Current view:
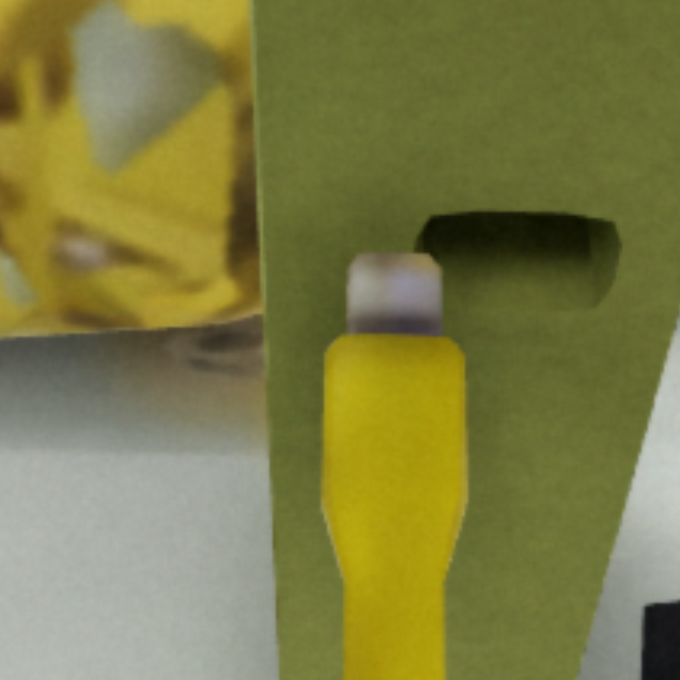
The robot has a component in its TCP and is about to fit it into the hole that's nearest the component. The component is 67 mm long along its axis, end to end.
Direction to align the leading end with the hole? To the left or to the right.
right

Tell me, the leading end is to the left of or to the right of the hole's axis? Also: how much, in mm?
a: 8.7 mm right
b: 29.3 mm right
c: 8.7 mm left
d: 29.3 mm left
c

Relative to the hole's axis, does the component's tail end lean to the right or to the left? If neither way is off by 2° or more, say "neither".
neither

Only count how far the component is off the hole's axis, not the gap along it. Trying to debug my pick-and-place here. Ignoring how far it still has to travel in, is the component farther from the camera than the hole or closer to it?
Closer

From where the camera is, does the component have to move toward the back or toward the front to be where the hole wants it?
back

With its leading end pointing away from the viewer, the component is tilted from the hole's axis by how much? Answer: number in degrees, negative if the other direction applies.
-12

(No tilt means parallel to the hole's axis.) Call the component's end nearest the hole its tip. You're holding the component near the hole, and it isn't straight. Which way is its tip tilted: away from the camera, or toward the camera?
toward

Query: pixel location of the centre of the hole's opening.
[515, 263]

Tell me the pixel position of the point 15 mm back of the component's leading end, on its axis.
[394, 455]

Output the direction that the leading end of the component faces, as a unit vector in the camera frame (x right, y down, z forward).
[0.00, -0.94, 0.35]

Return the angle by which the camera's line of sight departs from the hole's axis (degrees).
46

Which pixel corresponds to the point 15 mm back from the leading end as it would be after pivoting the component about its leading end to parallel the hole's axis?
[394, 429]

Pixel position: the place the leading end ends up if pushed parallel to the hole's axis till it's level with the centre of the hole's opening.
[394, 195]

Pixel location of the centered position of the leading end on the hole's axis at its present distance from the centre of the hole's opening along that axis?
[519, 325]
